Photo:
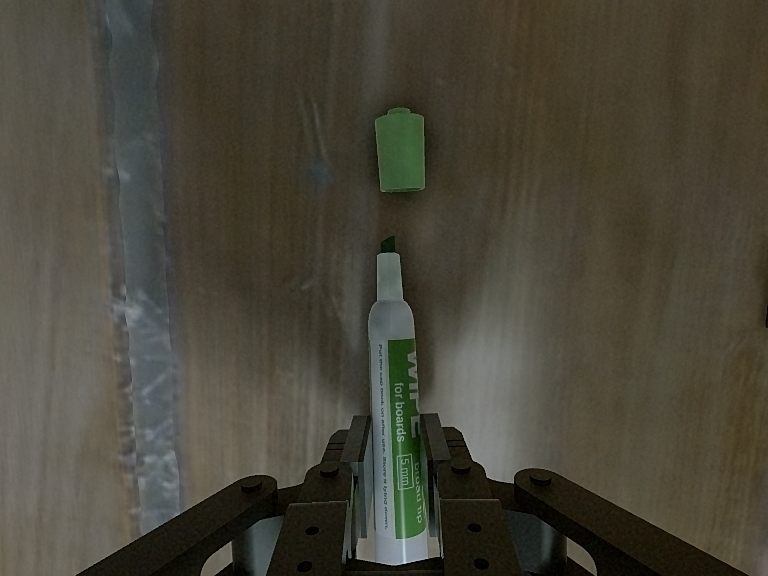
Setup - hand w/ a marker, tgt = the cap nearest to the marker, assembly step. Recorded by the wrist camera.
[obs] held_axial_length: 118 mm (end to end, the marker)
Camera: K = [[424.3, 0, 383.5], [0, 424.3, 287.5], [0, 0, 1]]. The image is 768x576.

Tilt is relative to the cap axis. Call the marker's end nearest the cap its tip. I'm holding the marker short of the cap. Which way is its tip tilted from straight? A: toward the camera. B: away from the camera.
B

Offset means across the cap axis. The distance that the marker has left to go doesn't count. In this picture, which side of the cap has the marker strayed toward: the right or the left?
It has strayed toward the left.

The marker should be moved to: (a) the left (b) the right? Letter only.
b
